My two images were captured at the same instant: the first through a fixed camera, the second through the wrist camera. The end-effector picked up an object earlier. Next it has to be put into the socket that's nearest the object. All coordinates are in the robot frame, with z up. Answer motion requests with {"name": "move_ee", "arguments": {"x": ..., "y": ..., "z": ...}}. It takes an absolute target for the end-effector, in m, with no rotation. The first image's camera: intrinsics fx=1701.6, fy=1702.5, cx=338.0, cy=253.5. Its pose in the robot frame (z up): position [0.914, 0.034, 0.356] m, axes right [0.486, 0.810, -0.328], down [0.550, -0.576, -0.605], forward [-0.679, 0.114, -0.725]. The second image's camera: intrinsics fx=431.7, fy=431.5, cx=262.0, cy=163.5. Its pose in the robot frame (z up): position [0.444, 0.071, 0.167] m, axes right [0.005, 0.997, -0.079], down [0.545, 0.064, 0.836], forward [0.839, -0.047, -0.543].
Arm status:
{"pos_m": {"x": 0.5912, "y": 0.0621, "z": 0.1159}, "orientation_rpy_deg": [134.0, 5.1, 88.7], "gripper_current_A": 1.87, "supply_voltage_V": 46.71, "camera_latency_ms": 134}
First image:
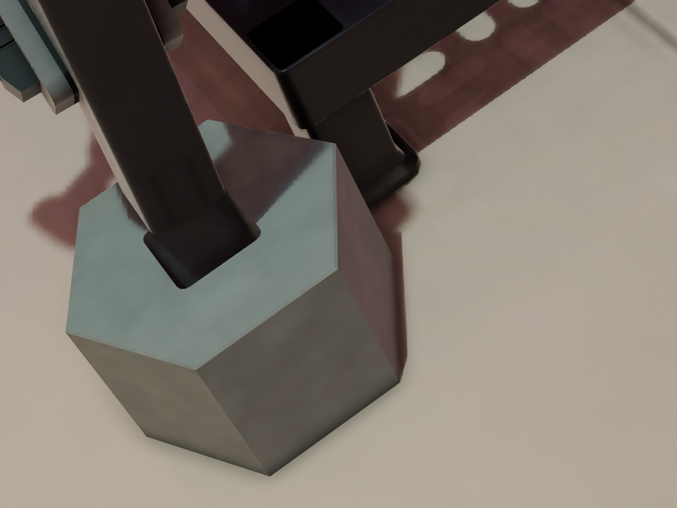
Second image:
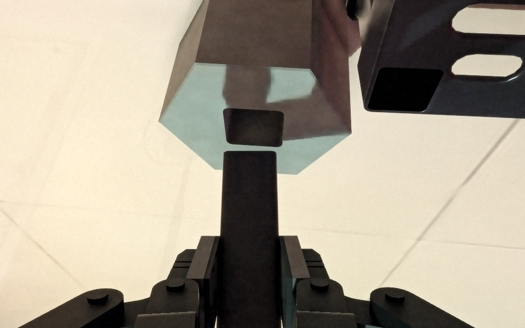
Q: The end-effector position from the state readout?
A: {"x": 0.5912, "y": 0.0621, "z": 0.1159}
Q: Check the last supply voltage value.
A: 46.71 V
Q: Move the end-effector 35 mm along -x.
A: {"name": "move_ee", "arguments": {"x": 0.5562, "y": 0.0621, "z": 0.1159}}
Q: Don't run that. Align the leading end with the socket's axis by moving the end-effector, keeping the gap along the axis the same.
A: {"name": "move_ee", "arguments": {"x": 0.5911, "y": 0.0621, "z": 0.1159}}
